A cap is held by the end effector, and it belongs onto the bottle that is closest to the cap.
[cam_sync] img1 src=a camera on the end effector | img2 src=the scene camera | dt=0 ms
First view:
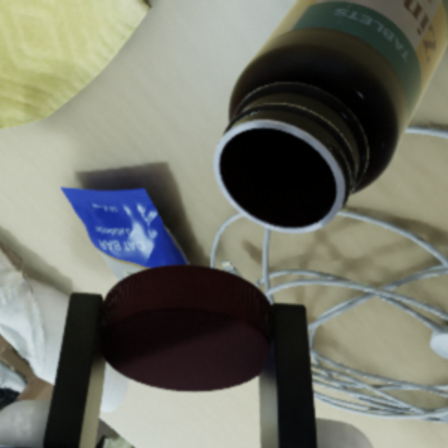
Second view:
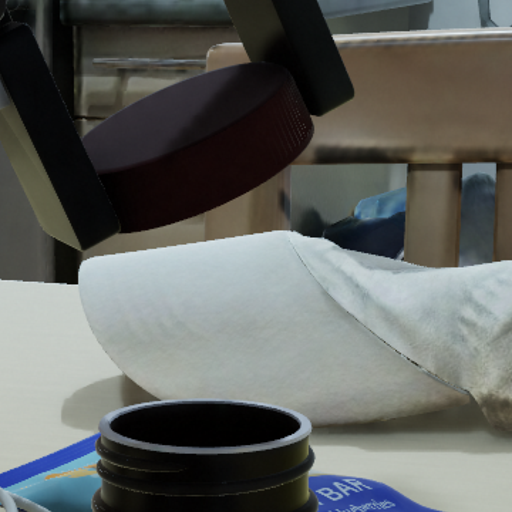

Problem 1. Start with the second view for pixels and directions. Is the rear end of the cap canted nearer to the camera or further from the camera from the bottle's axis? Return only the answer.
nearer
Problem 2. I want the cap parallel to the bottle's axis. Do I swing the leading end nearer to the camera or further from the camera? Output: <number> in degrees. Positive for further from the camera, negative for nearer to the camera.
-12
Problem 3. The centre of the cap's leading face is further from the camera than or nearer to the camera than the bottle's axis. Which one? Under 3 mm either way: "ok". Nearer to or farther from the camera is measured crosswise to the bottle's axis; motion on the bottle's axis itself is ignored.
further
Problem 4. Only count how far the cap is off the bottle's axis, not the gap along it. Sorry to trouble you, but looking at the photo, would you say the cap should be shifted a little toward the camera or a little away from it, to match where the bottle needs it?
toward
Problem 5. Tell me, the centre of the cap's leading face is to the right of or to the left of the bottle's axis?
left
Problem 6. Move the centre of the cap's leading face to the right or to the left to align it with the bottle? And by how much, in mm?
1.0 mm right
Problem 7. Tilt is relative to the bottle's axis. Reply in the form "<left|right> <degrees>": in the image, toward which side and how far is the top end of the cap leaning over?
left 22
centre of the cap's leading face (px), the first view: (187,317)
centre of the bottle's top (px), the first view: (275,182)
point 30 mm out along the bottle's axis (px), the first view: (223,265)
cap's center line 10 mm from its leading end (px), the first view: (184,353)
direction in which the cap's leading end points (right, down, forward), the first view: [0.08, -0.84, 0.53]
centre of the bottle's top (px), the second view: (204,422)
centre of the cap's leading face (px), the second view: (199,173)
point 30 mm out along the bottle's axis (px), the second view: (204,243)
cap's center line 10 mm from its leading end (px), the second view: (176,119)
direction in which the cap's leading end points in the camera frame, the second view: [0.40, 0.85, 0.34]
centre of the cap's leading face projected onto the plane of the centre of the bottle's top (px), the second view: (199,405)
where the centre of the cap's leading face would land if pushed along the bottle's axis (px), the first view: (254,208)
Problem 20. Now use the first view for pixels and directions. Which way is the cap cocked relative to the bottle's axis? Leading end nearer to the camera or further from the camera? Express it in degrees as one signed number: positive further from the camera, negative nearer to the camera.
+8
